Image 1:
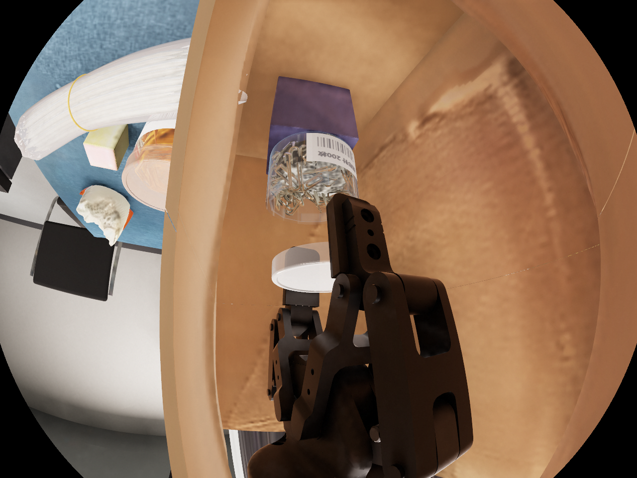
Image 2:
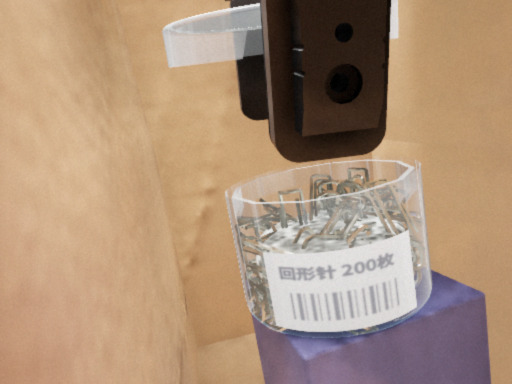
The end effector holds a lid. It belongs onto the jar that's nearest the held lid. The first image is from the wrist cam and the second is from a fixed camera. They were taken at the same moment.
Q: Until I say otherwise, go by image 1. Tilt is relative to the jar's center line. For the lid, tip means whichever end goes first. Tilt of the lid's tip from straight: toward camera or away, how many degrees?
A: Away, 7°
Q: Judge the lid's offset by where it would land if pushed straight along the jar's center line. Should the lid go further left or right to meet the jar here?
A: left
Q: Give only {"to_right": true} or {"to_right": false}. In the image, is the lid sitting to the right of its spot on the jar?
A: {"to_right": true}
